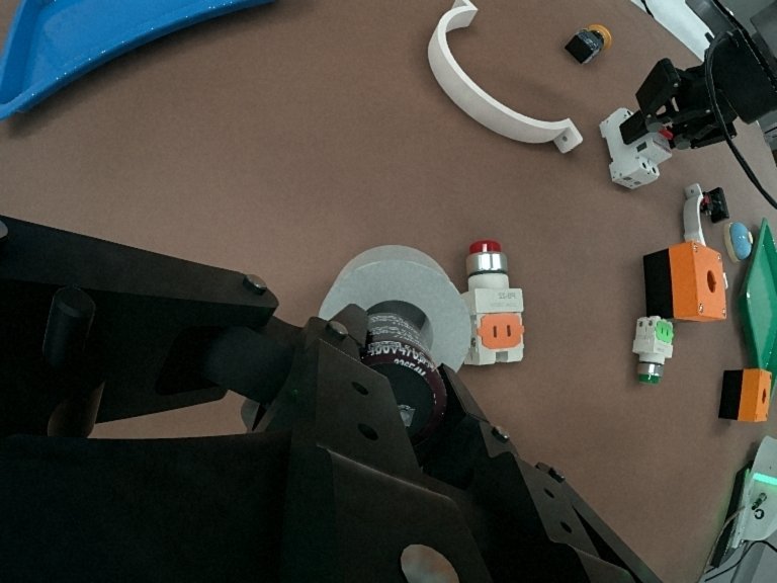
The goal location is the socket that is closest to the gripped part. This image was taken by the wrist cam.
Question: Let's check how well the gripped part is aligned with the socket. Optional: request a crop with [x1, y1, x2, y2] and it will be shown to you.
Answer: [310, 250, 490, 430]
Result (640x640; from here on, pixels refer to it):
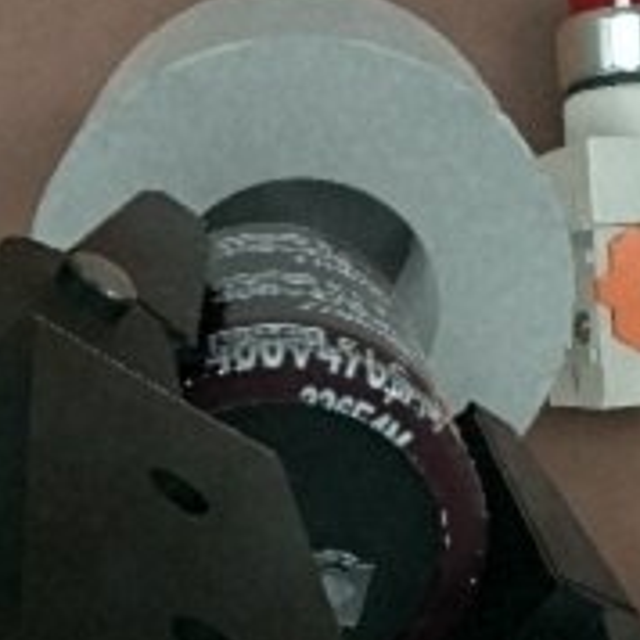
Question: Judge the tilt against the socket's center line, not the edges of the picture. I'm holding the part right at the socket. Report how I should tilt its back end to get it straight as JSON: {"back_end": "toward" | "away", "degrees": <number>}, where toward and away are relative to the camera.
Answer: {"back_end": "away", "degrees": 8}
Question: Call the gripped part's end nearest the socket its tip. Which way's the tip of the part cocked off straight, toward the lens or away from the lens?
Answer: Away
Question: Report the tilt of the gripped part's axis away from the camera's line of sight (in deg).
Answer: 18 degrees
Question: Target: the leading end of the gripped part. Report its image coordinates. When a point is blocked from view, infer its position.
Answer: [268, 362]
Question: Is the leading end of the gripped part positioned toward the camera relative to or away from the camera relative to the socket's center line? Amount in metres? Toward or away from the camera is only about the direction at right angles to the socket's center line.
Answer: toward, 0.0007 m
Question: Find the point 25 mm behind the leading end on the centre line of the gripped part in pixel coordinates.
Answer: [272, 448]
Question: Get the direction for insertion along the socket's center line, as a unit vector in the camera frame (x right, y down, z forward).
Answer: [0.00, -0.27, 0.96]
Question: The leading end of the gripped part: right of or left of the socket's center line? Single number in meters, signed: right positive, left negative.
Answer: -0.0037
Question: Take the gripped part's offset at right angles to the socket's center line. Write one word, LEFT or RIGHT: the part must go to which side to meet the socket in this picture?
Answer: RIGHT
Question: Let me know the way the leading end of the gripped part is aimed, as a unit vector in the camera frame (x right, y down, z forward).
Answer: [-0.02, -0.14, 0.99]
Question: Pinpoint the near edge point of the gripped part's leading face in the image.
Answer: [265, 220]
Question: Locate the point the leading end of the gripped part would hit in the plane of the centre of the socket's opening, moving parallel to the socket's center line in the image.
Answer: [269, 307]
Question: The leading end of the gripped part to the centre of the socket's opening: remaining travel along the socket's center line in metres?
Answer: 0.0151 m
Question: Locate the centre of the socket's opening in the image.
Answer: [300, 312]
